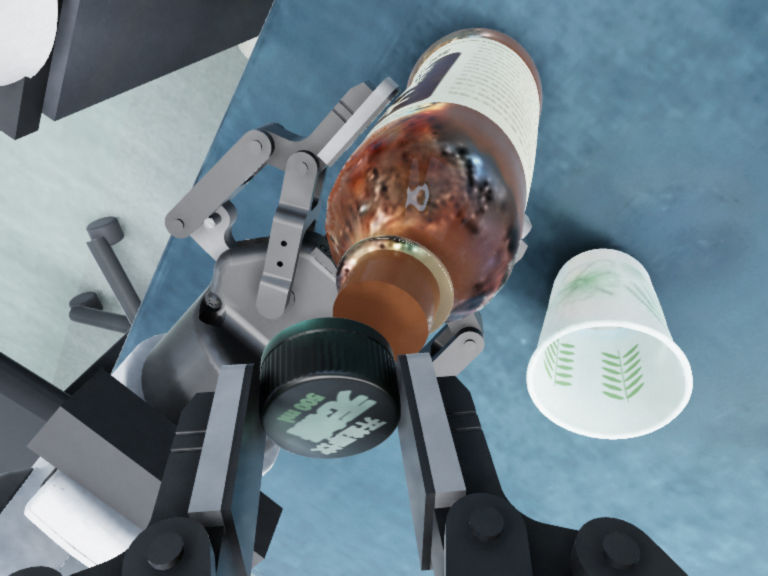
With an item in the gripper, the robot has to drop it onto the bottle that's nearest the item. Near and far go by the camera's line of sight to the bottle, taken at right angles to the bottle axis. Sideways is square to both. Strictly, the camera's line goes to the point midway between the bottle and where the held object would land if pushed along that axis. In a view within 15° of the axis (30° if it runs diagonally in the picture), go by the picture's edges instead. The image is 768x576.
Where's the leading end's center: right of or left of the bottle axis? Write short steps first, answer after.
Leading end at [328, 364], bottle at [379, 322]
Gap along the axis ≈ 16.5 mm
Pushed straight on, it lands at [351, 322]
Its miss has a component of 24.6 px left
Scale that way ≈ 3.95 px/mm
Offset = 24.6 / 3.95 = 6.2 mm
Answer: Left
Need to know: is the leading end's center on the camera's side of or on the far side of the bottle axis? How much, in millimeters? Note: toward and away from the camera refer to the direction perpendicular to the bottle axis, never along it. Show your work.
Leading end at [328, 364], bottle at [379, 322]
Gap along the axis ≈ 16.5 mm
Pushed straight on, it lands at [351, 322]
Its miss has a component of 12.6 px away from the camera
Scale that way ≈ 2.97 px/mm
Offset = 12.6 / 2.97 = 4.2 mm
Answer: Far side, 4.2 mm
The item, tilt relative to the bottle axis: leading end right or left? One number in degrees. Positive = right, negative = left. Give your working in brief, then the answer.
Leading end at [328, 364]
10 mm back along its center line: [329, 398]
If it were straight, that would be at [311, 393]
The difference has a component of 17.6 px right
At about 4.56 px/mm, that's 17.6 / 4.56 = 3.9 mm
Its tail end leans asin(3.9 / 10) = 23° that way, so its leading end points left
Answer: -23
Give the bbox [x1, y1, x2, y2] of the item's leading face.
[260, 316, 393, 405]
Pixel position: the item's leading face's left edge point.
[263, 351]
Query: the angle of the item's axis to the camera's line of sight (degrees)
49 degrees
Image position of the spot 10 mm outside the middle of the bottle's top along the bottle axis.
[367, 347]
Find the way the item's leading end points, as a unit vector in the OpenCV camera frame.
[-0.09, -0.66, 0.75]
